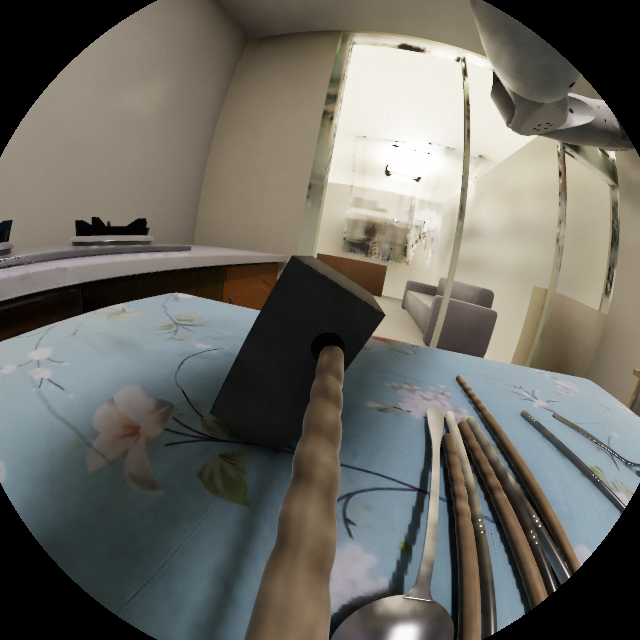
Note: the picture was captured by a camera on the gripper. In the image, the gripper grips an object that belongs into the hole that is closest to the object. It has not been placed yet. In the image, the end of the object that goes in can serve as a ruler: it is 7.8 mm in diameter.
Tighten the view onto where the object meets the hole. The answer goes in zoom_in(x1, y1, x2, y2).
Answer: zoom_in(280, 300, 380, 400)
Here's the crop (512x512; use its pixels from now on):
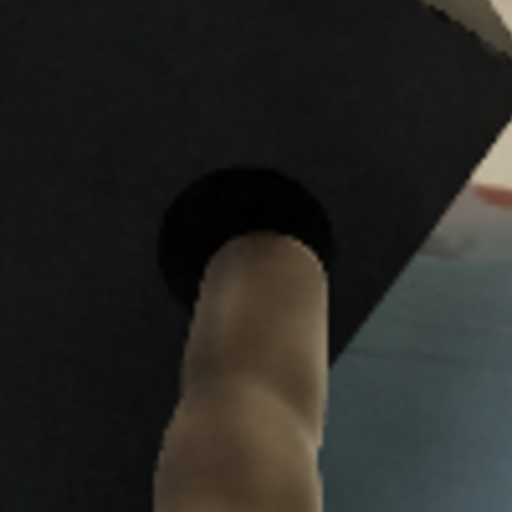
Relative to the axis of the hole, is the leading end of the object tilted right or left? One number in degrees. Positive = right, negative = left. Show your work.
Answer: Leading end at (265, 284)
10 mm back along its center line: (256, 354)
If it were straight, that would be at (255, 353)
The difference has a component of 1.2 px right
At about 18.01 px/mm, that's 1.2 / 18.01 = 0.1 mm
Its tail end leans asin(0.1 / 10) = 1° that way, so its leading end points left
Answer: -1
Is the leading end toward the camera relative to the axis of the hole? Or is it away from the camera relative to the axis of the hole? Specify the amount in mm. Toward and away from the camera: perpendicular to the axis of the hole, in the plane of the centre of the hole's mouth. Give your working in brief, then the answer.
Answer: Leading end at (265, 284), hole at (246, 251)
Gap along the axis ≈ 11.8 mm
Pushed straight in, it lands at (274, 220)
Its miss has a component of 35.8 px toward the camera
Scale that way ≈ 12.97 px/mm
Offset = 35.8 / 12.97 = 2.8 mm
Answer: toward, 2.8 mm
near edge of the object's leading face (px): (275, 227)
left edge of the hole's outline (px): (157, 236)
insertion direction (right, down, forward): [0.10, -0.25, 0.96]
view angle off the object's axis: 23°
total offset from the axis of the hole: 3.2 mm
